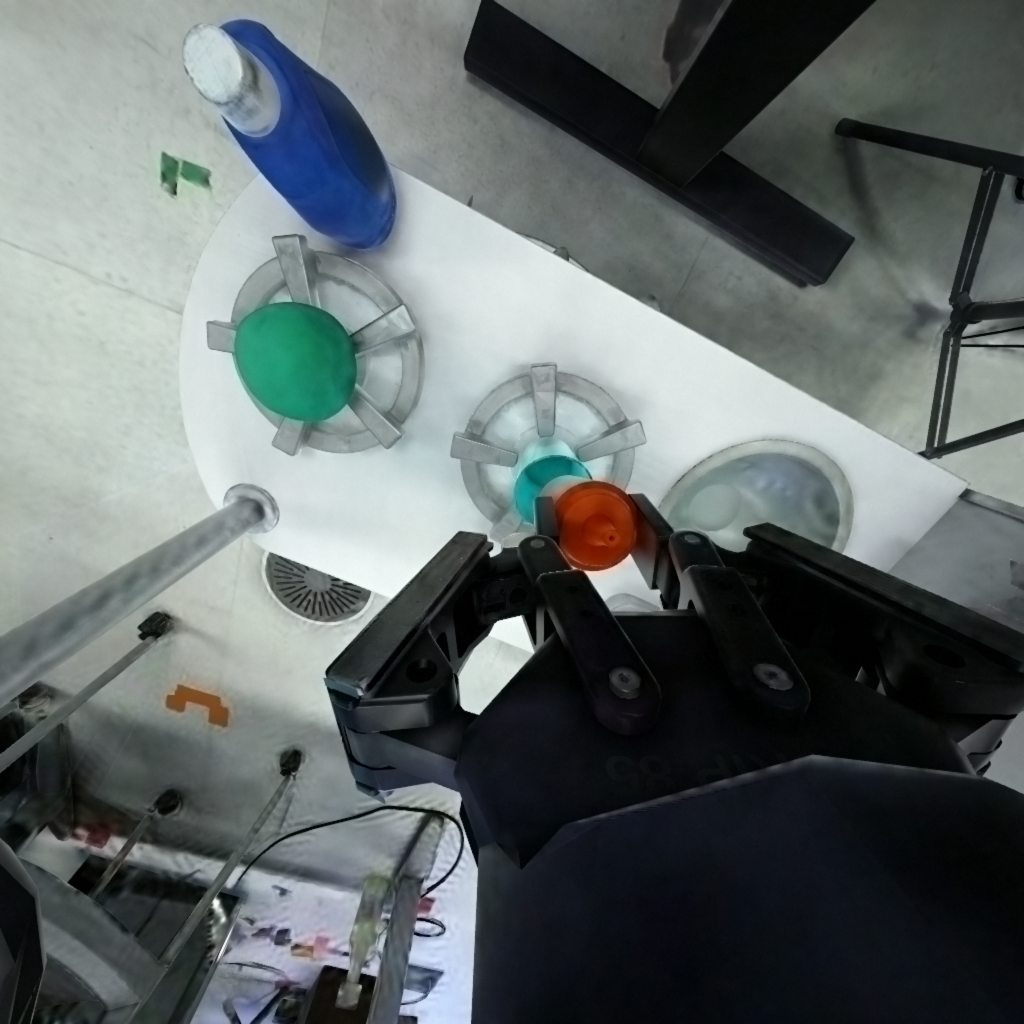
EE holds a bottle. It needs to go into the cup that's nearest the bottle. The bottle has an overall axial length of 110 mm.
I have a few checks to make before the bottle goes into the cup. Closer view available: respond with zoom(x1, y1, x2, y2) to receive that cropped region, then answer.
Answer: zoom(480, 410, 770, 700)
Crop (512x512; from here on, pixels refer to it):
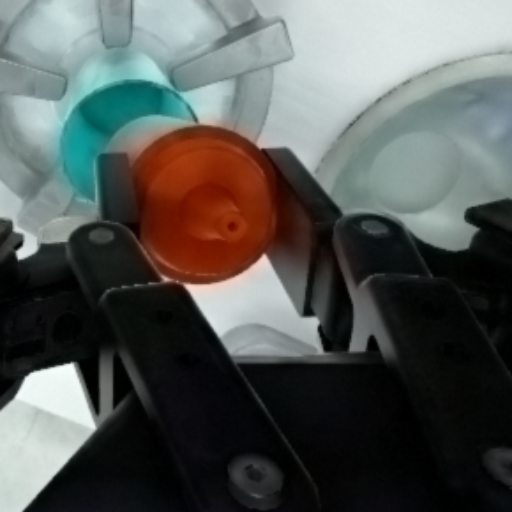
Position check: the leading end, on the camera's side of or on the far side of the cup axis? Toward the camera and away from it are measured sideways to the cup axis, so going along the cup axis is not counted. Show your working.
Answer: Leading end at x=154, y=167, cup at x=131, y=149
Gap along the axis ≈ 4.7 mm
Pushed straight in, it lands at x=153, y=162
Its miss has a component of 17.4 px away from the camera
Scale that way ≈ 2.74 px/mm
Offset = 17.4 / 2.74 = 6.4 mm
Answer: far side
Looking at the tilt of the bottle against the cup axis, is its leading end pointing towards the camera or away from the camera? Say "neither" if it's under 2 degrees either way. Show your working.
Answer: Leading end at x=154, y=167
50 mm back along its center line: x=171, y=197
If it were straight, that would be at x=174, y=237
The difference has a component of 37.8 px towards the camera
At about 3.34 px/mm, that's 37.8 / 3.34 = 11.3 mm
Its tail end leans asin(11.3 / 50) = 13° that way, so its leading end points away from the camera
Answer: away
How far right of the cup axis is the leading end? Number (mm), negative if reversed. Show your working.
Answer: Leading end at x=154, y=167, cup at x=131, y=149
Gap along the axis ≈ 4.7 mm
Pushed straight in, it lands at x=153, y=162
Its miss has a component of 18.4 px right
Scale that way ≈ 2.98 px/mm
Offset = 18.4 / 2.98 = 6.2 mm
Answer: +6.2
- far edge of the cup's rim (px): x=146, y=209
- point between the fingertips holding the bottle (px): x=188, y=186
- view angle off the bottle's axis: 10 degrees
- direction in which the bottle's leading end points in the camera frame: [0.04, -0.17, 0.98]
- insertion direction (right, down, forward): [0.02, -0.40, 0.92]
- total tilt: 13 degrees
